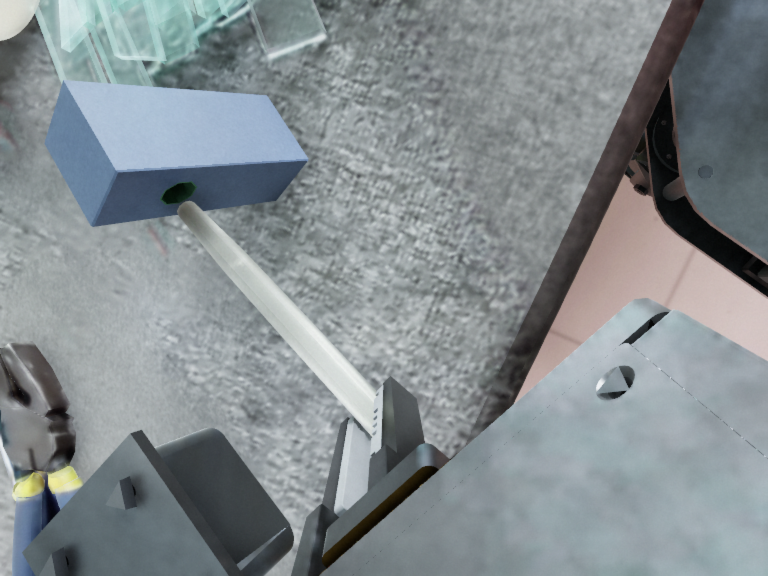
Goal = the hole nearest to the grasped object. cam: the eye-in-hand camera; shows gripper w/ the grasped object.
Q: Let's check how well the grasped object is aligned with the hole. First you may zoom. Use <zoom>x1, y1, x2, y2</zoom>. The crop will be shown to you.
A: <zoom>110, 150, 250, 290</zoom>
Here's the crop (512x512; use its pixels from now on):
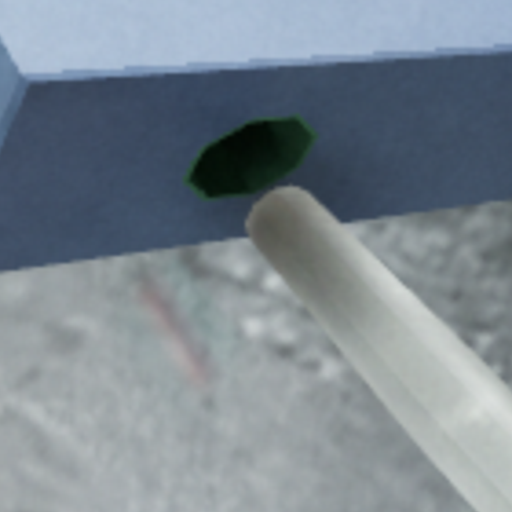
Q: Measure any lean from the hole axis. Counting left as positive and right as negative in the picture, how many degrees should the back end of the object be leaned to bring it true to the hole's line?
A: 11°
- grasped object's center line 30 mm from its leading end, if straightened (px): (429, 469)
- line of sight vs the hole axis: 62 degrees
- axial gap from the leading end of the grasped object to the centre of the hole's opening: 1.1 mm
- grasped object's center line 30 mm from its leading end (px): (477, 431)
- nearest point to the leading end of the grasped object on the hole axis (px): (257, 167)
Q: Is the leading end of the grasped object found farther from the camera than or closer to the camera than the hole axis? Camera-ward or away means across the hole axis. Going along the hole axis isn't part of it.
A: farther
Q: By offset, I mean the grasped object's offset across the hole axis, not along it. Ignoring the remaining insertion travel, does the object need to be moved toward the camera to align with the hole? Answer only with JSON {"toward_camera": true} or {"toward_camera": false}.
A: {"toward_camera": true}
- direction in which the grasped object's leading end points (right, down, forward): [-0.69, -0.71, 0.14]
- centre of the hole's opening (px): (251, 158)
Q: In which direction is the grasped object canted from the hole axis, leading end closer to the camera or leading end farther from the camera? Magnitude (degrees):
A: farther, 3 degrees
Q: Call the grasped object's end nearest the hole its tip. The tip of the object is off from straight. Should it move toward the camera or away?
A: toward
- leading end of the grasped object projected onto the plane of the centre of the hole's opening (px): (267, 199)
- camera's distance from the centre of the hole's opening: 18.3 cm
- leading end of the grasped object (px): (273, 208)
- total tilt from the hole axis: 11 degrees
